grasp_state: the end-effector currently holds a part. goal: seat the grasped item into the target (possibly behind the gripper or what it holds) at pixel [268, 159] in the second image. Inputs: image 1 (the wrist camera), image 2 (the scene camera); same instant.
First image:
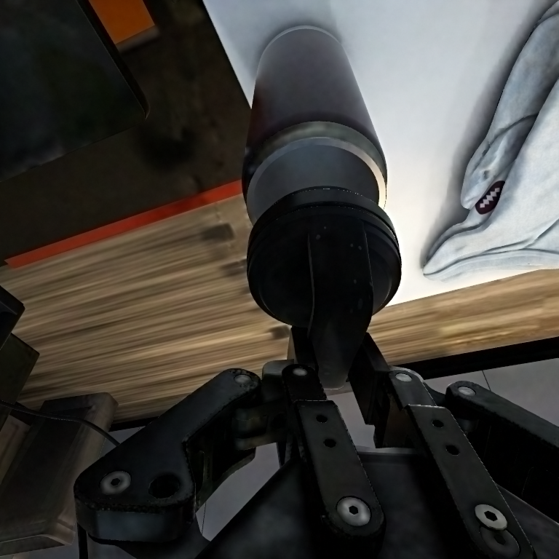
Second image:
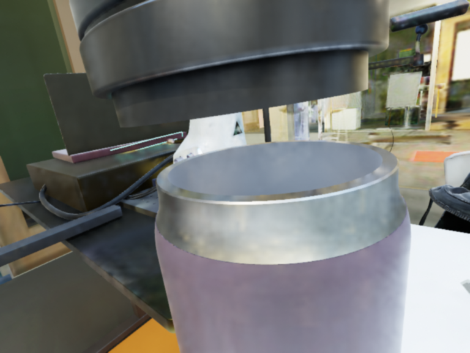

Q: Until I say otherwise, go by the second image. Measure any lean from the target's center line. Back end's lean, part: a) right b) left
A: b
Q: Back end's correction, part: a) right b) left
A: a
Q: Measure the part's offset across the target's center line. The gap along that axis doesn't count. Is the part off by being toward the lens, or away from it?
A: Toward the lens, 7.4 mm.
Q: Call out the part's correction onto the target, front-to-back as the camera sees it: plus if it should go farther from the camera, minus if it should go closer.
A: +7.4 mm
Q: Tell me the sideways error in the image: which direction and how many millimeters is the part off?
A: Left, 7.5 mm
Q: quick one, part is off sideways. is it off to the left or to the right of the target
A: to the left
